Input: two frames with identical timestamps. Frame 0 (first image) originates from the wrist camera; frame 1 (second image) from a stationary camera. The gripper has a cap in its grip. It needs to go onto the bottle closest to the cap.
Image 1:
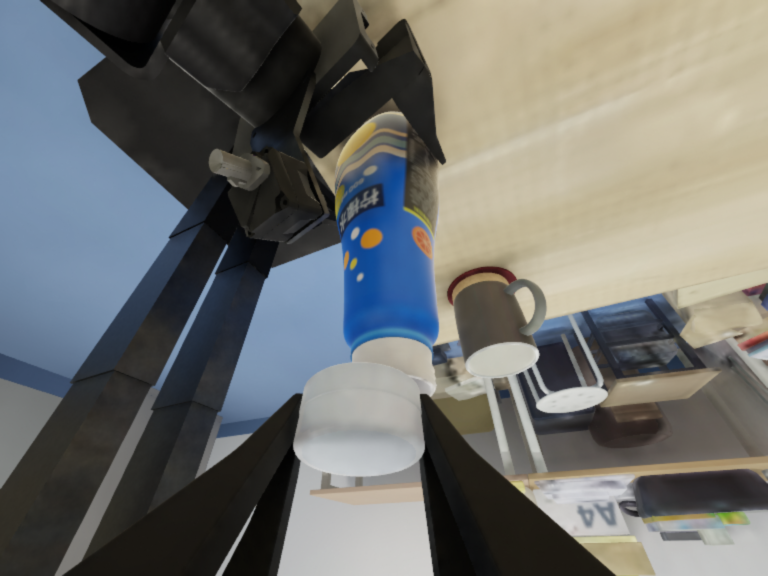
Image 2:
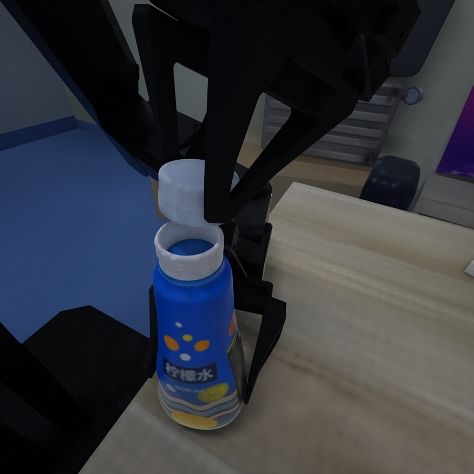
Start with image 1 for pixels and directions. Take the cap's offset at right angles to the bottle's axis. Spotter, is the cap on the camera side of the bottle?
Yes
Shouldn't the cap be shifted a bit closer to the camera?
No
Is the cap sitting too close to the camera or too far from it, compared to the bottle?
Too close
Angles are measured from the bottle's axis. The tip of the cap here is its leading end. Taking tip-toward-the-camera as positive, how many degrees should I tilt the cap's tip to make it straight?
8.2 degrees
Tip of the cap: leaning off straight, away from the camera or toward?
Away
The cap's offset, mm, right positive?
-11.6 mm
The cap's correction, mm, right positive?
11.6 mm
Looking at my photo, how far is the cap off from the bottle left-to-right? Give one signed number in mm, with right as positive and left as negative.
-11.6 mm
